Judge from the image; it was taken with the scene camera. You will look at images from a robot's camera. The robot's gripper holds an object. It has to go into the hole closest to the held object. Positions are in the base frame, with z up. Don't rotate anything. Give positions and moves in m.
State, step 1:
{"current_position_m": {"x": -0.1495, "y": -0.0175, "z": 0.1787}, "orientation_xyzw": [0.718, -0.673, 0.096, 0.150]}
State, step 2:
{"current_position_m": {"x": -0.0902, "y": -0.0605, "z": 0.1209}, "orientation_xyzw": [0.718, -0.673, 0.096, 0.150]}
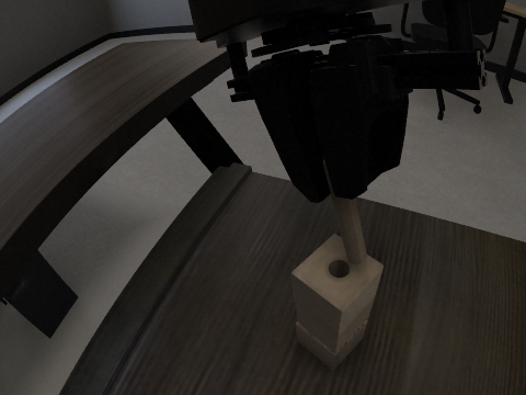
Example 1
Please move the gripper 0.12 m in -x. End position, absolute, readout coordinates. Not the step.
{"x": -0.2102, "y": -0.0605, "z": 0.1209}

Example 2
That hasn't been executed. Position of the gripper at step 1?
{"x": -0.1495, "y": -0.0175, "z": 0.1787}
